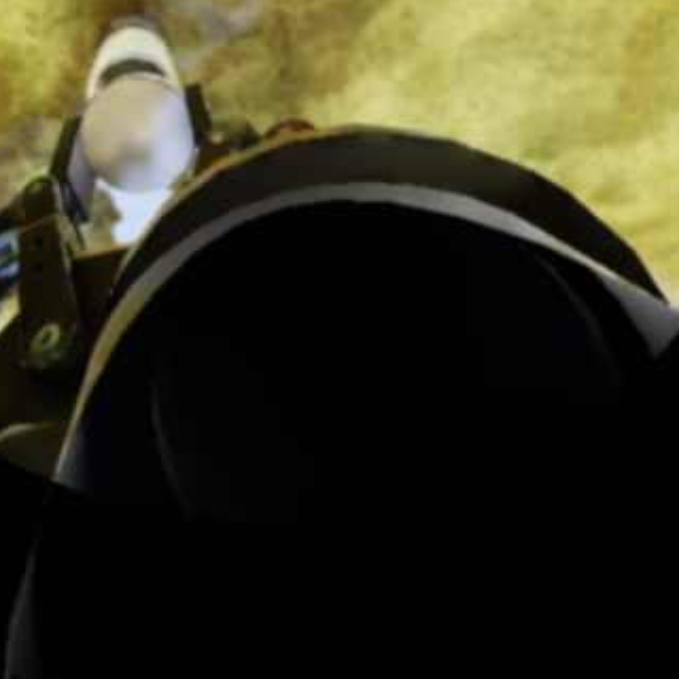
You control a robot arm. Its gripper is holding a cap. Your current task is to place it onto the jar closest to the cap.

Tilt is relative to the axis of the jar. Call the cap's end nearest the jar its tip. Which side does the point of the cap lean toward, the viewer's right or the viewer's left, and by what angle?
The viewer's right, 9.2°
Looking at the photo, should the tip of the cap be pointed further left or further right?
It should be pointed further left.
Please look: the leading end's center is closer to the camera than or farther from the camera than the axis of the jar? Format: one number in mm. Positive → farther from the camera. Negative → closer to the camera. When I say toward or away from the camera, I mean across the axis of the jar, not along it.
8.1
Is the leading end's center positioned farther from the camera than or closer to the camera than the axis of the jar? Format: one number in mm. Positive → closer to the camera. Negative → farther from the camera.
-8.1
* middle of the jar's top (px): (132, 100)
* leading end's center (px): (141, 128)
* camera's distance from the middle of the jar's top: 20.2 cm
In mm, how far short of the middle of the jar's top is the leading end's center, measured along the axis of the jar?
Can't tell exactly at this size: probably 6 to 27 mm. A closer look would help.
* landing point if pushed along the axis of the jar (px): (140, 118)
